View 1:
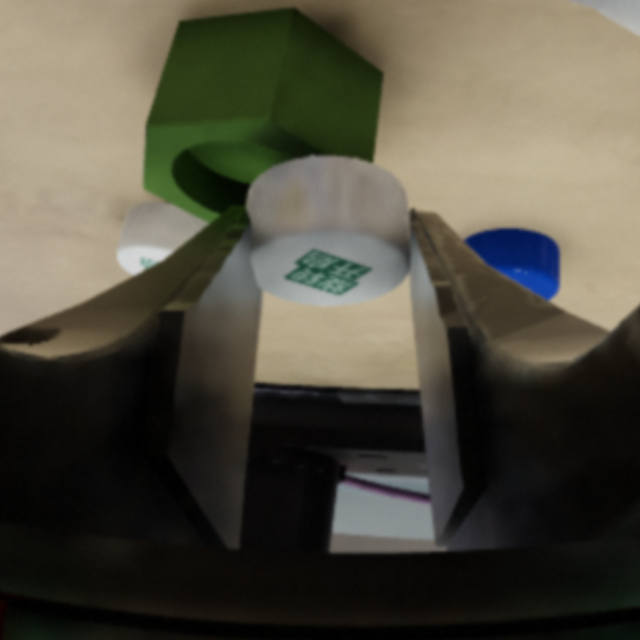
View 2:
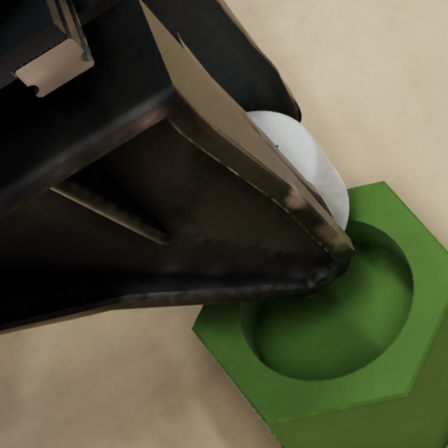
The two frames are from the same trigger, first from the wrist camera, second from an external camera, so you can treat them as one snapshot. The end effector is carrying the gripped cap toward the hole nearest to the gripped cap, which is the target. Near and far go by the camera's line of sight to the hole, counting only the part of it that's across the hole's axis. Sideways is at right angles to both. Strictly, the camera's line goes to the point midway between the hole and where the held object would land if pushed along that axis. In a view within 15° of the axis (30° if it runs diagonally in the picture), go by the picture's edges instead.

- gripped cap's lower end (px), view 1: (327, 201)
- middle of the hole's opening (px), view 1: (249, 186)
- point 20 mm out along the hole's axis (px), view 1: (230, 279)
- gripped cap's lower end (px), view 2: (270, 226)
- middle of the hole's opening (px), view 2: (325, 298)
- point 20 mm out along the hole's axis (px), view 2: (291, 243)
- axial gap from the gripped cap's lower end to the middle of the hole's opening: 3.6 mm
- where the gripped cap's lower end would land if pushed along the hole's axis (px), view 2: (277, 236)
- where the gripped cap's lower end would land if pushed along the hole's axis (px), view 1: (329, 184)
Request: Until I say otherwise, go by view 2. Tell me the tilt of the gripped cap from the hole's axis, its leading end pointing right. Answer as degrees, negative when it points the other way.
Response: +2
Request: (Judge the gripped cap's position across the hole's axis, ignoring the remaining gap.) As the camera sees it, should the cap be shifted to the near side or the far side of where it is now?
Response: the near side
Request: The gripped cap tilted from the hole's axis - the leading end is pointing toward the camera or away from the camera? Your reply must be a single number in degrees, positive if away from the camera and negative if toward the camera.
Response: -8
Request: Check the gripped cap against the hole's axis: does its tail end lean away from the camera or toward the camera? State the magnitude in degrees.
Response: 8° away
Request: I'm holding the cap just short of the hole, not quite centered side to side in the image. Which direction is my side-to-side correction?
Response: Rightward.
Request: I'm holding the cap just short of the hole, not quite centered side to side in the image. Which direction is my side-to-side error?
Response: Leftward.
